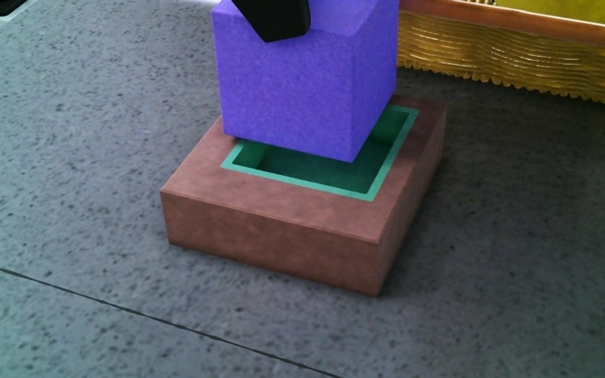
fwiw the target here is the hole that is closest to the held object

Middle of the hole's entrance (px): (323, 137)
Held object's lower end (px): (312, 111)
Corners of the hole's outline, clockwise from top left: (286, 88), (410, 112), (366, 194), (230, 163)
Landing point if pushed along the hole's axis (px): (312, 118)
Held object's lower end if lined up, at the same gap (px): (323, 130)
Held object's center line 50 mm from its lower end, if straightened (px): (308, 10)
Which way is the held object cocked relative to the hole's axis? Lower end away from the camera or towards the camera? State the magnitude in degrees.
Towards, 0.2°
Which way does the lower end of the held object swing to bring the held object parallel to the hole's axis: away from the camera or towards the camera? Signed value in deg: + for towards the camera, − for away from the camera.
-0.2
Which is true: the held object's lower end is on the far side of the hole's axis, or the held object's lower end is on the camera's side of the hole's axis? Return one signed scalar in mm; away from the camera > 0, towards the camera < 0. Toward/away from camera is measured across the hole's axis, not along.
+14.9
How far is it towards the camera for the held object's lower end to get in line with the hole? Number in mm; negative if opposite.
+14.9
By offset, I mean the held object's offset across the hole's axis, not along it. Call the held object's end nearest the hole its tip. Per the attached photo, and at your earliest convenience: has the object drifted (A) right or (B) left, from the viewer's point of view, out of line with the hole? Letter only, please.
B
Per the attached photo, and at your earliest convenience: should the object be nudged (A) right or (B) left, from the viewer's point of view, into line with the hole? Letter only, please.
A
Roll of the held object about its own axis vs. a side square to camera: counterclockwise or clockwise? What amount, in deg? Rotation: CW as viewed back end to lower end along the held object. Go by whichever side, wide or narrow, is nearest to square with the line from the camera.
Clockwise, 22.6°
